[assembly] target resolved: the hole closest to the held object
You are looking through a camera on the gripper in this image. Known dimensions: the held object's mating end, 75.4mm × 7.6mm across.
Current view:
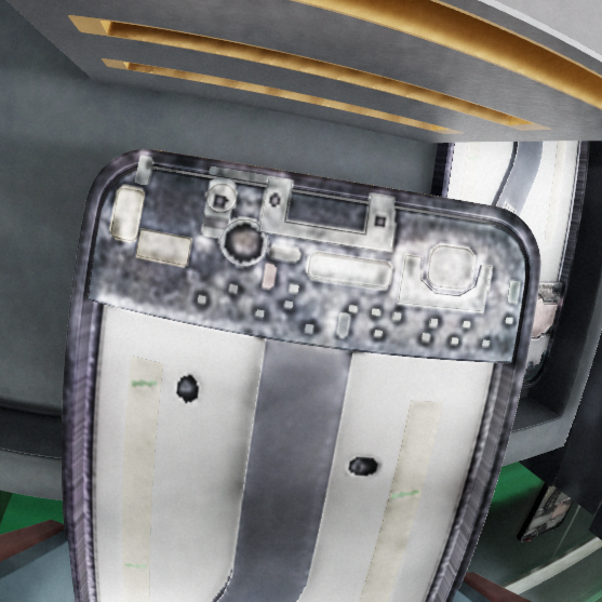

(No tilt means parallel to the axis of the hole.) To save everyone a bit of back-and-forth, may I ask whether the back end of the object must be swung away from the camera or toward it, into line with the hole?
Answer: Away
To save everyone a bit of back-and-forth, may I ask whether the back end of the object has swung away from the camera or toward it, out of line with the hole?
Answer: Toward
